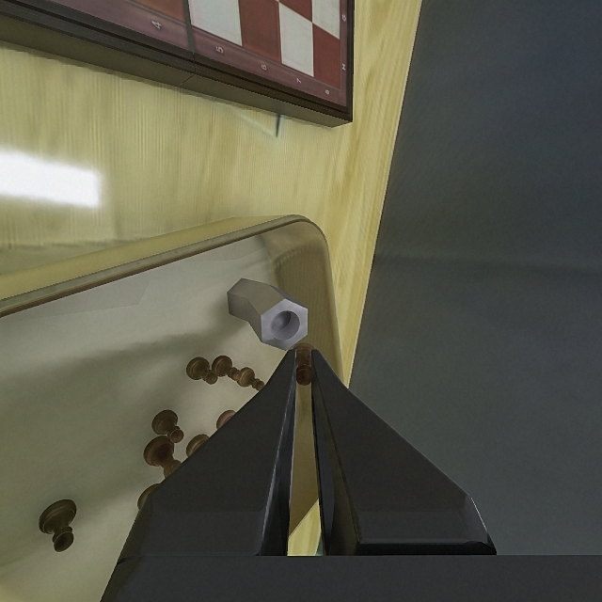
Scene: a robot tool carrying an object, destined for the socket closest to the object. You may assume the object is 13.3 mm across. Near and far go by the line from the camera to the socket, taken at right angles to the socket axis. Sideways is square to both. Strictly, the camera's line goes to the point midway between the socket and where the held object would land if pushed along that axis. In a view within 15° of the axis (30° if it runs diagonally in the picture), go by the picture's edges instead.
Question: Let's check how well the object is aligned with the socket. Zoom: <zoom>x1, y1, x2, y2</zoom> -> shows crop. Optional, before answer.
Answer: <zoom>240, 280, 370, 410</zoom>
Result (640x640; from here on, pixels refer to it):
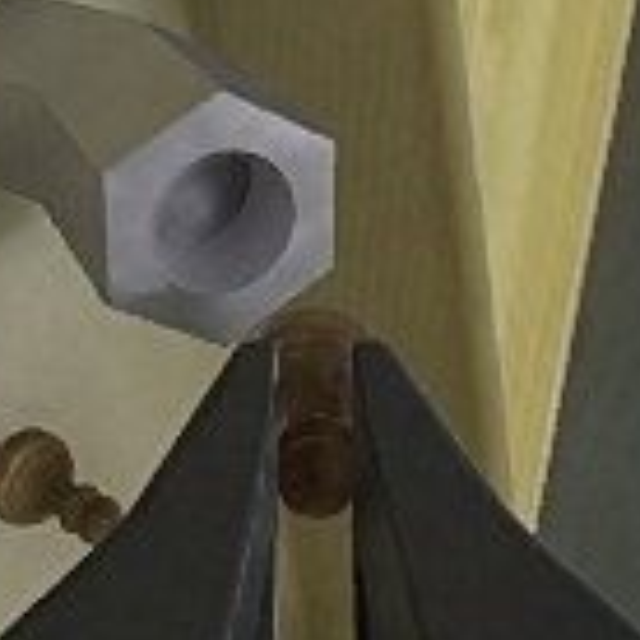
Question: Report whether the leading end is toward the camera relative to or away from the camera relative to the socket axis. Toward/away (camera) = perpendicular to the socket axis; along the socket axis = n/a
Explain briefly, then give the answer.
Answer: Leading end at [313, 368], socket at [223, 223]
Gap along the axis ≈ 16.4 mm
Pushed straight in, it lands at [250, 295]
Its miss has a component of 71.4 px away from the camera
Scale that way ≈ 8.38 px/mm
Offset = 71.4 / 8.38 = 8.5 mm
=> Away
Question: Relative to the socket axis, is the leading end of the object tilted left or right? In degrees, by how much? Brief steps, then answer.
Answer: Leading end at [313, 368]
20 mm back along its center line: [313, 496]
If it were straight, that would be at [411, 483]
The difference has a component of 82.3 px left
At about 12.65 px/mm, that's 82.3 / 12.65 = 6.5 mm
Its rear end leans asin(6.5 / 20) = 19° that way, so its leading end points right
=> 19 degrees right
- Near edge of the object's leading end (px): [273, 315]
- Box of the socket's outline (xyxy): [149, 150, 295, 294]
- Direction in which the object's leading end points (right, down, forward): [0.01, -0.33, 0.94]
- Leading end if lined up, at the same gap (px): [285, 290]
